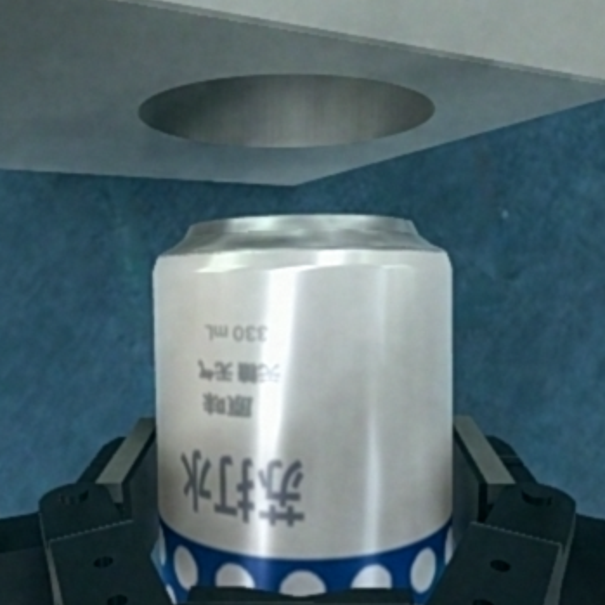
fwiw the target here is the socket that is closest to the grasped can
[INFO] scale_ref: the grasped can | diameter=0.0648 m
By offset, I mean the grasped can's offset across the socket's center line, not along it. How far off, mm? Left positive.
-3.2 mm

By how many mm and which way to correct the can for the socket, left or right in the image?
3.2 mm left

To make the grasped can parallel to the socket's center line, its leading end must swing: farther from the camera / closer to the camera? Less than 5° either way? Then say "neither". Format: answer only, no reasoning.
neither

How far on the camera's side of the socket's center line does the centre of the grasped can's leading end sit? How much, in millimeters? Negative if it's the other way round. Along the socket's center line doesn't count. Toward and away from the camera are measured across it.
8.4

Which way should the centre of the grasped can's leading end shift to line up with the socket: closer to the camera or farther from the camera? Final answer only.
Farther
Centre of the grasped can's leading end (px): [300, 224]
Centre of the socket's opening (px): [285, 118]
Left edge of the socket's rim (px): [141, 120]
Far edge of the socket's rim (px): [287, 147]
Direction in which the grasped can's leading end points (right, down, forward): [-0.01, -1.00, -0.05]
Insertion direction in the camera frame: [-0.01, -1.00, -0.06]
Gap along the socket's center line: 25.3 mm
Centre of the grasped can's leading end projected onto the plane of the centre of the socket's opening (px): [299, 109]
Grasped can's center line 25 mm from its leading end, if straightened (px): [300, 336]
